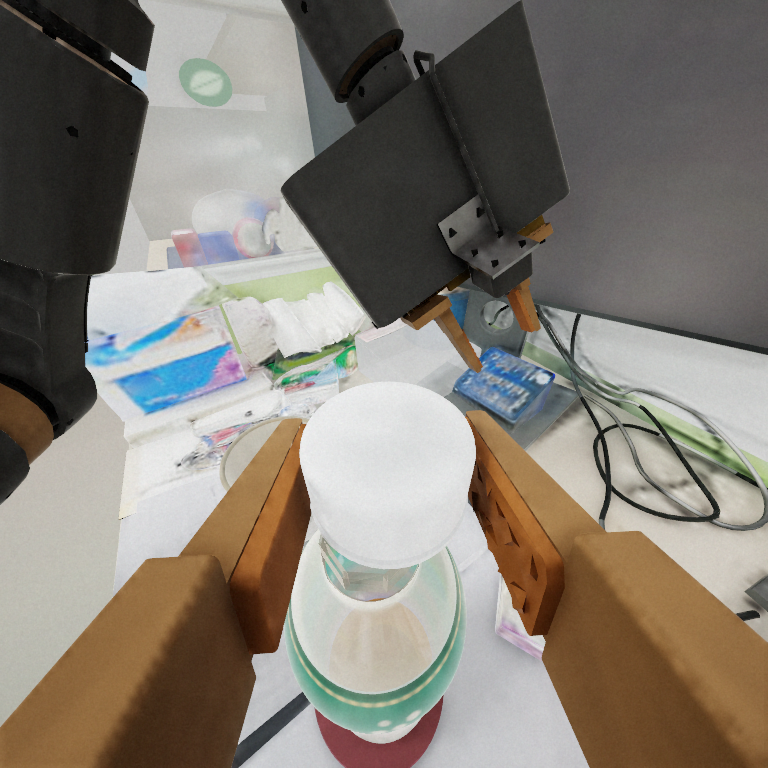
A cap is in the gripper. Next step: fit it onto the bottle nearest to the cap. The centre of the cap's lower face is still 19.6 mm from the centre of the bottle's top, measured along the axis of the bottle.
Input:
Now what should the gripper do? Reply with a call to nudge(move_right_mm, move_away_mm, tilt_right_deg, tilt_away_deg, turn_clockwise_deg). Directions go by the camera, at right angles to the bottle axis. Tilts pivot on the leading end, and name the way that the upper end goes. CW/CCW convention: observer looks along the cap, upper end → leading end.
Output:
nudge(-4.4, 1.9, 1, 0, 0)
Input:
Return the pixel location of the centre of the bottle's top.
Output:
(369, 525)
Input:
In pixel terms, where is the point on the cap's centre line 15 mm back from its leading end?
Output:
(387, 435)
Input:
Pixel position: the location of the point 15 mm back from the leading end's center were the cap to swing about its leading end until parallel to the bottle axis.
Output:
(387, 435)
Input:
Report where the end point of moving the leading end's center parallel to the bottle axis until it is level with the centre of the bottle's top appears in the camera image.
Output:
(388, 532)
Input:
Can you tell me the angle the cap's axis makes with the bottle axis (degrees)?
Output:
0.5°
